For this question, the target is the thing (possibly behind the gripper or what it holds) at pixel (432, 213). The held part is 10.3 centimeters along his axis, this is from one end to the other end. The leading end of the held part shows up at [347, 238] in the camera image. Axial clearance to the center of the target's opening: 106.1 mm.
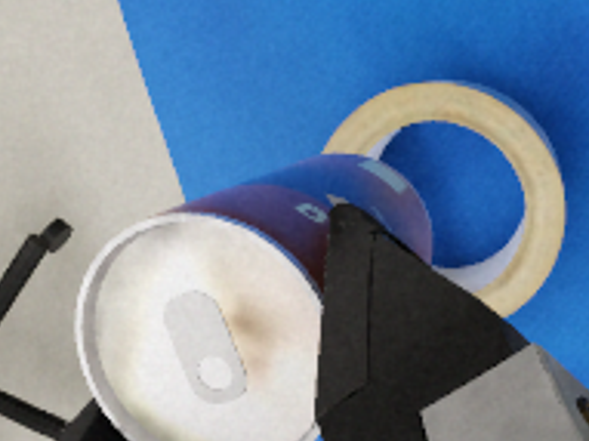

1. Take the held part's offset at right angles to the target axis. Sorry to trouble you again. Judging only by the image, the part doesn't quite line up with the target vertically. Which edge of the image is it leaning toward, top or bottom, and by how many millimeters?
Top, 12.8 mm
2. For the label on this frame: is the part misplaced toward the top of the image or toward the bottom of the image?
Top
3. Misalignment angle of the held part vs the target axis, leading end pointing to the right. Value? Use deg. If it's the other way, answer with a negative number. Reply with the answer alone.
+1
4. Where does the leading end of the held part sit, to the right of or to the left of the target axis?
left
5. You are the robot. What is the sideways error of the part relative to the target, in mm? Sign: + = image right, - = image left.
-10.1 mm
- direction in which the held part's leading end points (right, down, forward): [0.29, 0.02, 0.96]
